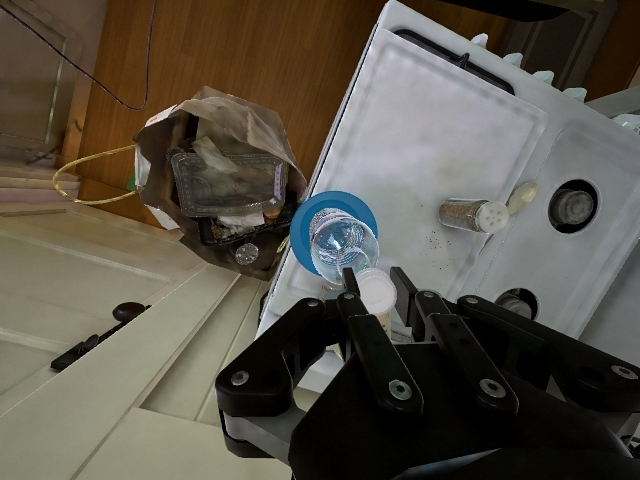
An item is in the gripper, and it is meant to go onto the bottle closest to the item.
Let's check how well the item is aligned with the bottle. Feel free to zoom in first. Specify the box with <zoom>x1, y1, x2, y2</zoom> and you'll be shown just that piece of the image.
<zoom>310, 230, 410, 330</zoom>
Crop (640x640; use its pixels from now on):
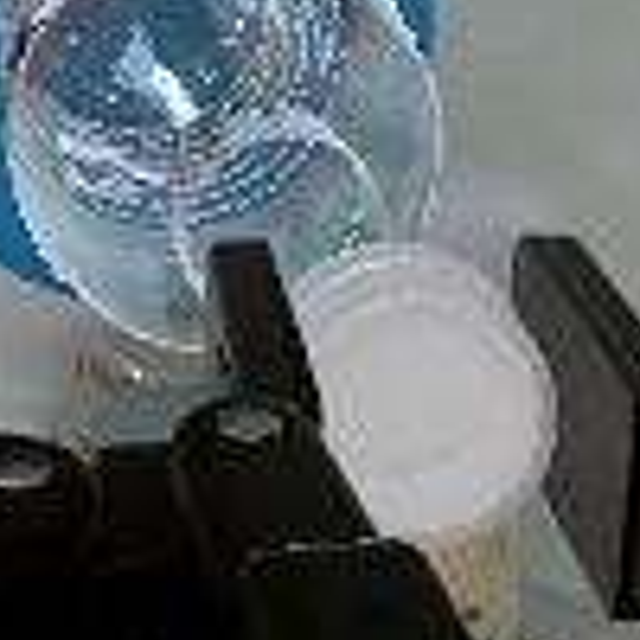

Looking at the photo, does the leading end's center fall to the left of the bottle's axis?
no

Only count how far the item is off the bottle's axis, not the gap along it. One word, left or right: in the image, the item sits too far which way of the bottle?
right

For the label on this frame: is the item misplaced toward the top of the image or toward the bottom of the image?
Bottom

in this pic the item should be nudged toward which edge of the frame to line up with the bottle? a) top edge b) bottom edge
a
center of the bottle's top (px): x=289, y=239
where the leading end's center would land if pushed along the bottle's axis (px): x=348, y=312
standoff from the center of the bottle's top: 19 mm
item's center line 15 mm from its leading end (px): x=421, y=425

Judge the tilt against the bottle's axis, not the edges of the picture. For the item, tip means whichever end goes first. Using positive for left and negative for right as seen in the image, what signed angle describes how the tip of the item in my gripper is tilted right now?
-4°

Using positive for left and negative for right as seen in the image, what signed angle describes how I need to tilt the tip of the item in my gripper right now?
4°
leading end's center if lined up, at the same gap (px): x=326, y=292
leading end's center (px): x=391, y=372
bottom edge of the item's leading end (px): x=387, y=500
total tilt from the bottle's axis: 5°
